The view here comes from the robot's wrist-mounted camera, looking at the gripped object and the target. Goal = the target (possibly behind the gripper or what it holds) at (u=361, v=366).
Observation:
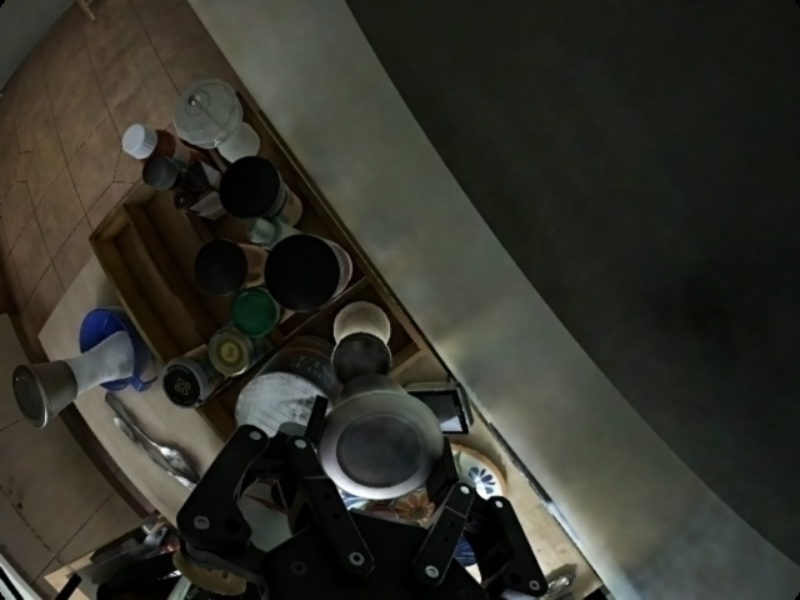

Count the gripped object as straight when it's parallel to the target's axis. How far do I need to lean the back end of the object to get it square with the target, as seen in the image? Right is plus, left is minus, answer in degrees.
-2°
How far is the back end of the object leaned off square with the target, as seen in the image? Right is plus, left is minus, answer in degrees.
2°
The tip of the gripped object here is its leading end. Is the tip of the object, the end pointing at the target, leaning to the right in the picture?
No
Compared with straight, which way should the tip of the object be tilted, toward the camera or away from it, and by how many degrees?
Toward the camera, 2°
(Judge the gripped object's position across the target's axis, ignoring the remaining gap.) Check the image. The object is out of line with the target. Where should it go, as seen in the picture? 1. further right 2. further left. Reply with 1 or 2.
2
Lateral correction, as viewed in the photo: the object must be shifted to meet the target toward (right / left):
Left
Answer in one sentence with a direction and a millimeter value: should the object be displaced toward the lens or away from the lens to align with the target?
It should be displaced 18.8 mm toward the lens.
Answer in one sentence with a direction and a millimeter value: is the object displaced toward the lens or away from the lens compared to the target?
It is displaced 18.8 mm away from the lens.
